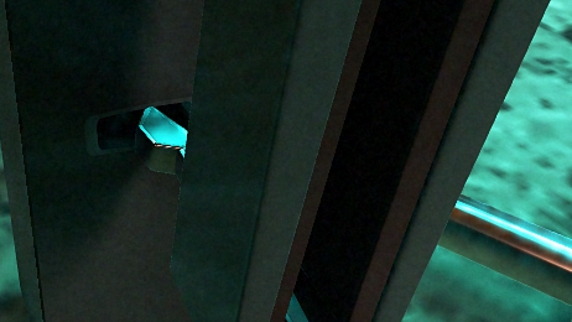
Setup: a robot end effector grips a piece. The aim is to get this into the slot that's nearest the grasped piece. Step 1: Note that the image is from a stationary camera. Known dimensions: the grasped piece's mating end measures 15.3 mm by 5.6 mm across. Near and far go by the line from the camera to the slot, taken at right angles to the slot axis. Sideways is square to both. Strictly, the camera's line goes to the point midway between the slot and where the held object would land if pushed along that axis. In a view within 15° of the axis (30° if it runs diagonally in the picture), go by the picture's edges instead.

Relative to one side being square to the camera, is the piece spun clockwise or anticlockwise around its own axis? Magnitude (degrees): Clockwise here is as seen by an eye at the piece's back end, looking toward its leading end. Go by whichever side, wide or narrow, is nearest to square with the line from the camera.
34° clockwise
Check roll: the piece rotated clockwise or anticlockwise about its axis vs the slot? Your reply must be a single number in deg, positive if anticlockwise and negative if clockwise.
-7
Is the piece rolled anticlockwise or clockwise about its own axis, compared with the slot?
clockwise
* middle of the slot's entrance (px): [147, 125]
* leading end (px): [172, 117]
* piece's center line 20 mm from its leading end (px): [216, 187]
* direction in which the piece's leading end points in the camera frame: [-0.26, -0.56, 0.78]
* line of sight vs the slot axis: 36°
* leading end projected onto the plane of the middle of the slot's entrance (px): [170, 115]
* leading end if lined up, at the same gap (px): [148, 128]
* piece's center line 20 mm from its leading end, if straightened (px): [217, 189]
